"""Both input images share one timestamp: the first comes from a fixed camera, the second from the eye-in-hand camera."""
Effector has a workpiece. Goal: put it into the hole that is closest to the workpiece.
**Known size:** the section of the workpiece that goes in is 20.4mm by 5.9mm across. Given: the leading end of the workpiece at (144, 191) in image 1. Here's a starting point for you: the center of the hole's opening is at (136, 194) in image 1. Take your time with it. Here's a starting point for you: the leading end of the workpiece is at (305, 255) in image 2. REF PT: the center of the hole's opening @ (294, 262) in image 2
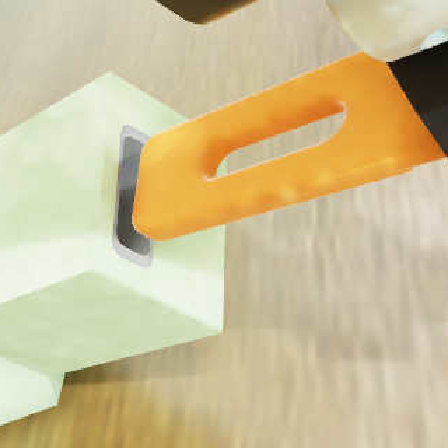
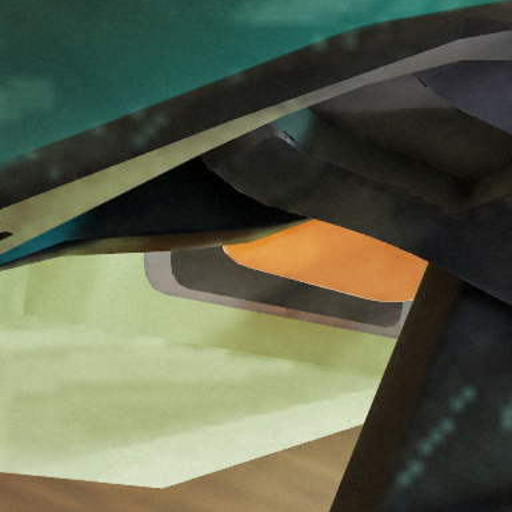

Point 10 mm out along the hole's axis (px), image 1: (179, 176)
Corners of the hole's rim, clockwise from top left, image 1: (124, 132), (155, 150), (149, 259), (115, 242)
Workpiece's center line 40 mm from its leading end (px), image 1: (353, 118)
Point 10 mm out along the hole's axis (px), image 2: (368, 231)
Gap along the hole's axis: 1.6 mm
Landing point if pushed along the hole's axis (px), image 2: (293, 259)
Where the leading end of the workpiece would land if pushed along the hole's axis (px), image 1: (137, 194)
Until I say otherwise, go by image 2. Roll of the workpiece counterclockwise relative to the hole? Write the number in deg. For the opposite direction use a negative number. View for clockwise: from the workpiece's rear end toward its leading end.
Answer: -1.3
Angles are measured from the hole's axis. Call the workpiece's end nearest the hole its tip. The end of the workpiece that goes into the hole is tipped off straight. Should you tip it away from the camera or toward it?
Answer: away
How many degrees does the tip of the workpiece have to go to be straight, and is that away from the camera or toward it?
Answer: 3.5°, away from the camera
